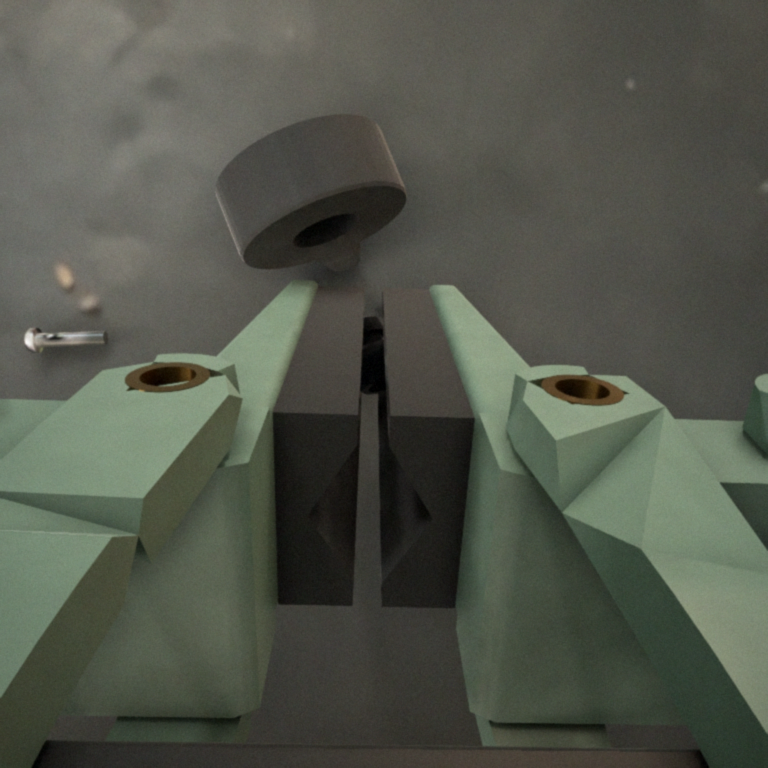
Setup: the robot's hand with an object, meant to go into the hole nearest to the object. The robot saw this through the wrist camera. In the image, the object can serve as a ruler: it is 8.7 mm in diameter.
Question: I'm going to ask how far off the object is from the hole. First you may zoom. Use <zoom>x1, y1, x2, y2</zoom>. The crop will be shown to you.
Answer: <zoom>190, 140, 500, 450</zoom>
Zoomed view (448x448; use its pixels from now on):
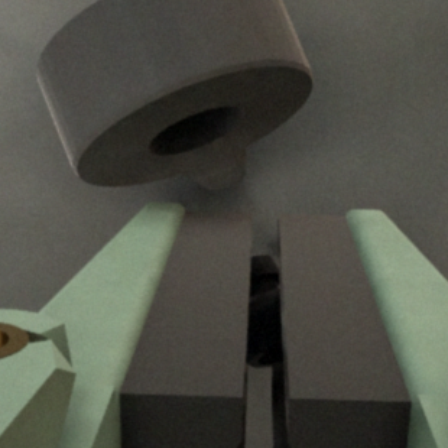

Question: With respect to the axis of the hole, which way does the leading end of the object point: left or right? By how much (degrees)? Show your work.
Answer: Leading end at (250, 262)
10 mm back along its center line: (278, 342)
If it were straight, that would be at (283, 343)
The difference has a component of 4.8 px left
At about 8.98 px/mm, that's 4.8 / 8.98 = 0.5 mm
Its tail end leans asin(0.5 / 10) = 3° that way, so its leading end points right
Answer: right, 3°

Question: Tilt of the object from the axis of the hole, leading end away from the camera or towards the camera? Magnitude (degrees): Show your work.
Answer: If it were straight, the object would be seen about 81° from end-on
It's seen about 68° from end-on
Its tail end leans 81 - 68 = 13° towards the camera, so its leading end points away from the camera
Answer: away, 13°

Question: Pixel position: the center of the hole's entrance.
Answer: (196, 131)

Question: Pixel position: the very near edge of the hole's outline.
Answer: (190, 115)

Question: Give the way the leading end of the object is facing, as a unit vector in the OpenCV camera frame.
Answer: [-0.31, -0.91, 0.28]

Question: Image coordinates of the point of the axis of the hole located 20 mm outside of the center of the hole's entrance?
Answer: (260, 290)

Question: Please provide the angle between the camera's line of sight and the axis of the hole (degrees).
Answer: 72°

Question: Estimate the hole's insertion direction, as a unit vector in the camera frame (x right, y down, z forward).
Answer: [-0.37, -0.93, 0.06]

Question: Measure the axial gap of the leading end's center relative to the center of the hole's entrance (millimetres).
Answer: 16.7 mm

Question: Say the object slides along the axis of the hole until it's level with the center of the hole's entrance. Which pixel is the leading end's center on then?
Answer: (196, 127)
